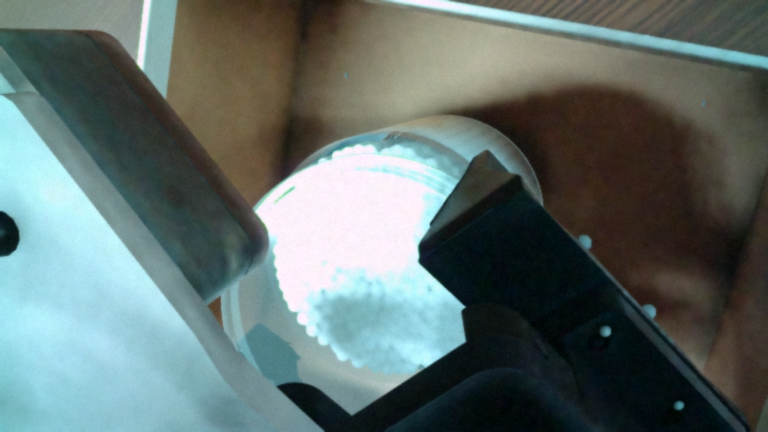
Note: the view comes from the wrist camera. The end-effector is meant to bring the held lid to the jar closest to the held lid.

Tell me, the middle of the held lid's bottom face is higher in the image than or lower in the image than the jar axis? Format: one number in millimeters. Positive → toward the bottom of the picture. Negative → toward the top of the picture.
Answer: 3.5
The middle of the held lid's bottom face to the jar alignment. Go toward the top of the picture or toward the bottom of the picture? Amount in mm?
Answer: up, 3.5 mm
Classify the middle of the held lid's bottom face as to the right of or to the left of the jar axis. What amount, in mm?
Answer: right, 10.4 mm
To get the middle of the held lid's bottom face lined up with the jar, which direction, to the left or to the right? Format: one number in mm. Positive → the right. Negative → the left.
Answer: -10.4
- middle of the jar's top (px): [380, 262]
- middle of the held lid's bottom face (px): [376, 313]
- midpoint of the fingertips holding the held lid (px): [375, 265]
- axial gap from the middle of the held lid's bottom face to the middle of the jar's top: 33.6 mm
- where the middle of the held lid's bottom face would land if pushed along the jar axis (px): [414, 277]
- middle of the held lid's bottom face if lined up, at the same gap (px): [337, 296]
